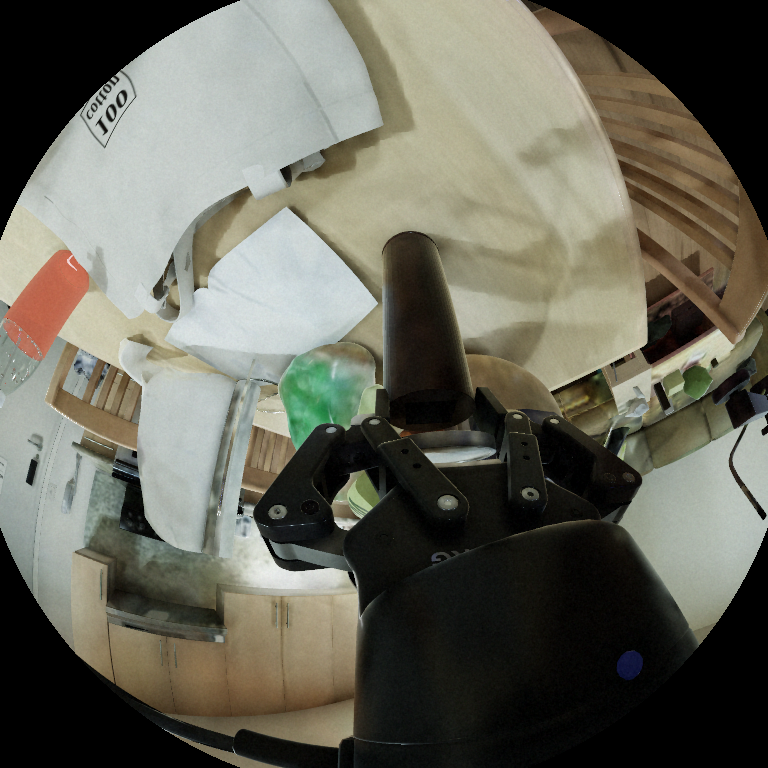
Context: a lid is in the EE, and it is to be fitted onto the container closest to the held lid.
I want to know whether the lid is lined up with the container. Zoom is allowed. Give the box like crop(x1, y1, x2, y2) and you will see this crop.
crop(340, 310, 540, 510)
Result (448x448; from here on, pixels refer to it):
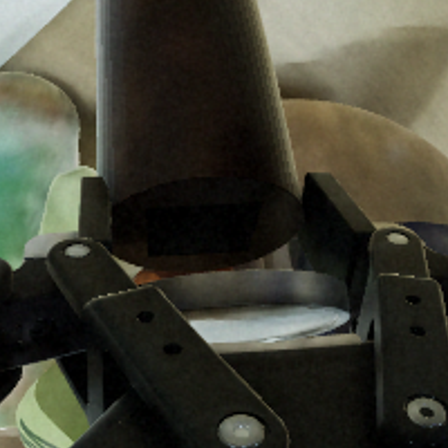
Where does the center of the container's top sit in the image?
[201, 231]
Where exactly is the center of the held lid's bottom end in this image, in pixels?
[226, 301]
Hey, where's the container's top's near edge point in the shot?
[194, 177]
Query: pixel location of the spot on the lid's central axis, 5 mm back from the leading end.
[227, 322]
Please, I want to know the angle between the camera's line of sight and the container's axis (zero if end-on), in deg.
63.7°
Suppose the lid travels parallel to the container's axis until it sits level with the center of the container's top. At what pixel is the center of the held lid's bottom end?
[216, 213]
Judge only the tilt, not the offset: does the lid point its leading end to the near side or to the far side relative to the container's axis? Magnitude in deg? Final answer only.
near side, 7.6°
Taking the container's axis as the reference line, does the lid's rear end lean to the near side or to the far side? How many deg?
far side, 7.6°
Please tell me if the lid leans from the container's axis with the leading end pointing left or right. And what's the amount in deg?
right, 1.9°
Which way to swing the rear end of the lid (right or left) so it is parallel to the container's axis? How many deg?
right, 1.9°
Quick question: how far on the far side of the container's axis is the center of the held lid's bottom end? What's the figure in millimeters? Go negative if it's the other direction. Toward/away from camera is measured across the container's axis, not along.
-9
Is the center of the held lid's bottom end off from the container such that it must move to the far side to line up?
yes
